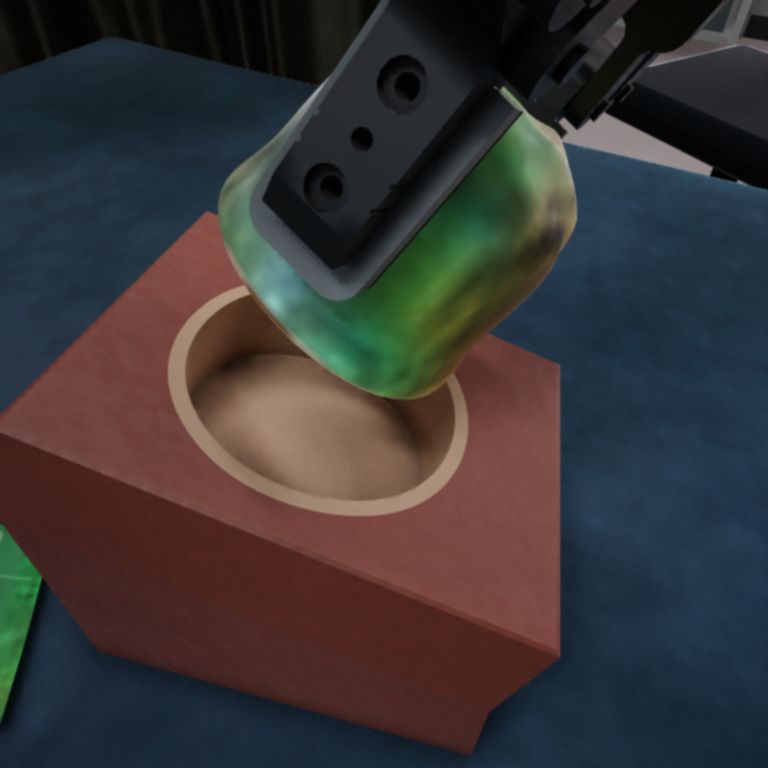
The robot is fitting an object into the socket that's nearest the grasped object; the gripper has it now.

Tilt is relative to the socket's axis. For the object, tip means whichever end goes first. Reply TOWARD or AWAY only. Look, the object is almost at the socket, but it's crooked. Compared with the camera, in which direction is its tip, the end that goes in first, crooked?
TOWARD

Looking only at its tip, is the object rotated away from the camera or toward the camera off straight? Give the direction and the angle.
Toward the camera, 8°

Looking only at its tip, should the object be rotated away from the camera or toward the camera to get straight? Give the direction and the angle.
Away from the camera, 8°

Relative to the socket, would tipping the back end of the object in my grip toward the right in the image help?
No

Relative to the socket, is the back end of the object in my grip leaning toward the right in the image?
Yes

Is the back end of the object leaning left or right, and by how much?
Right, 22°

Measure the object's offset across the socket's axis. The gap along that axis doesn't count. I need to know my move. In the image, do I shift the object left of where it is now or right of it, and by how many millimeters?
Right of it, 5.9 mm

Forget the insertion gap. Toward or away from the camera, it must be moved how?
Toward the camera
